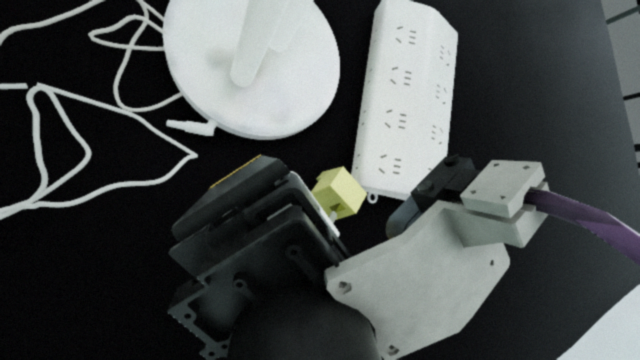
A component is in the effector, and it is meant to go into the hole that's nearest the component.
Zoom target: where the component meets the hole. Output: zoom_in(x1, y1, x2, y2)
zoom_in(290, 150, 390, 250)
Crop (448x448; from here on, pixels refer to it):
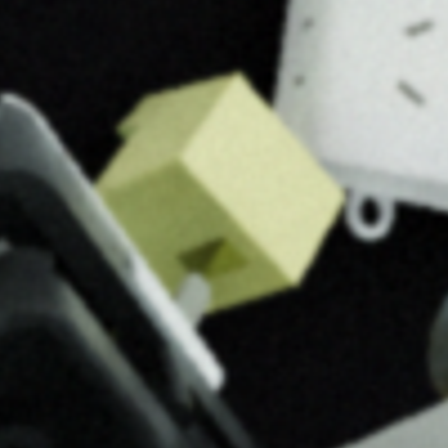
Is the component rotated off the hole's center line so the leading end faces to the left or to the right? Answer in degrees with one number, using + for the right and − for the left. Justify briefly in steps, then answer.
Leading end at (174, 286)
10 mm back along its center line: (152, 324)
If it were straight, that would be at (149, 325)
The difference has a component of 2.2 px to the right
At about 5.66 px/mm, that's 2.2 / 5.66 = 0.4 mm
Its tail end leans asin(0.4 / 10) = 2° that way, so its leading end points to the left
Answer: -2
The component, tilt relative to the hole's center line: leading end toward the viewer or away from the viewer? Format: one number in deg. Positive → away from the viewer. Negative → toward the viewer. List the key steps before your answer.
Leading end at (174, 286)
10 mm back along its center line: (152, 324)
If it were straight, that would be at (149, 325)
The difference has a component of 2.0 px toward the viewer
At about 3.0 px/mm, that's 2.0 / 3.0 = 0.7 mm
Its tail end leans asin(0.7 / 10) = 4° that way, so its leading end points away from the viewer
Answer: +4
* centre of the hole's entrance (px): (211, 259)
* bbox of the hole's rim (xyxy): [173, 236, 250, 282]
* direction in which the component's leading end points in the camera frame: [0.41, -0.61, 0.68]
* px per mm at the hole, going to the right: 5.4
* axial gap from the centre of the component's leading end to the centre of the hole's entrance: 9.3 mm
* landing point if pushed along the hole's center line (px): (196, 251)
